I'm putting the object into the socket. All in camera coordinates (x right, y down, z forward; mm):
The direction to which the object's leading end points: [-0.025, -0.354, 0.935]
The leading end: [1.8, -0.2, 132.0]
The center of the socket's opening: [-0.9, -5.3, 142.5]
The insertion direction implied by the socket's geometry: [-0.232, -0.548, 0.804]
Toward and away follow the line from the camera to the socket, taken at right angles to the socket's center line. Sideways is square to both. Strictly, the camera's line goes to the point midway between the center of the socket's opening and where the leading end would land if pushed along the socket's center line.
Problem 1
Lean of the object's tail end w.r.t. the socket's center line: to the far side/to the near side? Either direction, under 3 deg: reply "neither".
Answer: Near side
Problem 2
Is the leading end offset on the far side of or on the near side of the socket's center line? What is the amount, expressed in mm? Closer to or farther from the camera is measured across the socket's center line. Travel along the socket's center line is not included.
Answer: 1.6 mm to the near side
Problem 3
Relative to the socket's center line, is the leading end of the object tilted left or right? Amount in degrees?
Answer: 6 deg right
